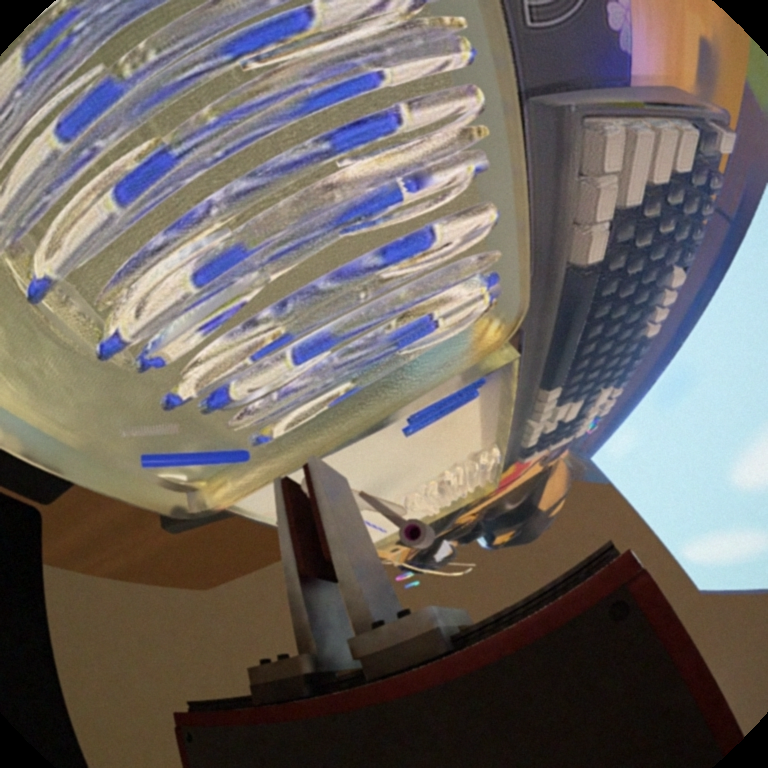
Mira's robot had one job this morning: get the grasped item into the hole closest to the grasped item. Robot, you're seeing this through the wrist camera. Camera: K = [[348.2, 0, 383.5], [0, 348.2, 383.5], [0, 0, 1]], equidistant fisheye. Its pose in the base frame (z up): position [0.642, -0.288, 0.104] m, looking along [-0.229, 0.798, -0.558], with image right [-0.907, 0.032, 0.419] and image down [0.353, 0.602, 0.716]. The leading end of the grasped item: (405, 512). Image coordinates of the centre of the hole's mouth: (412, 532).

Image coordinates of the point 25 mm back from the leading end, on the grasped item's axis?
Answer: (393, 509)
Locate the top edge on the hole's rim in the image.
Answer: (412, 524)
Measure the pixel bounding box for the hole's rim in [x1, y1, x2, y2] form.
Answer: [405, 525, 420, 539]
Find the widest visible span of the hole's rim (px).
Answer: 15
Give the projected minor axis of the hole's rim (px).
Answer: 15
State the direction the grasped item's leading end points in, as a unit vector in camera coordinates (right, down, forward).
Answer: [0.36, 0.42, 0.84]
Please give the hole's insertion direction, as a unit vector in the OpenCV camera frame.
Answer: [0.29, 0.48, 0.83]
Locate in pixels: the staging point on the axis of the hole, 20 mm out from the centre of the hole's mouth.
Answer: (406, 530)
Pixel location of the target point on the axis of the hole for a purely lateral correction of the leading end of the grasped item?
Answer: (407, 530)
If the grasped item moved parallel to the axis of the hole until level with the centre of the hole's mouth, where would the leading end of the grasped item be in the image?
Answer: (410, 515)
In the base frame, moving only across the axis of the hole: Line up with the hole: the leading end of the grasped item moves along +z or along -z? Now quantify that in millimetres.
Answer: 12.9 mm +z
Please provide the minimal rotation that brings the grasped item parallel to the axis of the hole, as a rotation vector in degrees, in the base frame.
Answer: [1, 0, -5]
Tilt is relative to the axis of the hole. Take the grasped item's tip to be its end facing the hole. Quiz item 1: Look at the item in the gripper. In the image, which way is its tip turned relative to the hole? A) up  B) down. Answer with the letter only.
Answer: A
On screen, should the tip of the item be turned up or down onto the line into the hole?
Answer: down
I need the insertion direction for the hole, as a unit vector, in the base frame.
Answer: [-0.29, 0.96, 0.00]
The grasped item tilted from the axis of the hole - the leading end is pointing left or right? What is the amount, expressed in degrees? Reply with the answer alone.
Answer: 4° right
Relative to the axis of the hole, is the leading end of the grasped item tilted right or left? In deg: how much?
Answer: 4° right
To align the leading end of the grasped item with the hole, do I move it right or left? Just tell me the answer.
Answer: Right
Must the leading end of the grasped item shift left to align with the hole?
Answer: No
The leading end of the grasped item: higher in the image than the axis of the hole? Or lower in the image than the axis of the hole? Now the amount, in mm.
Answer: 13.6 mm higher
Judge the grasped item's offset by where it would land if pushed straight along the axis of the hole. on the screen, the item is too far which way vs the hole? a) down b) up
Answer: b
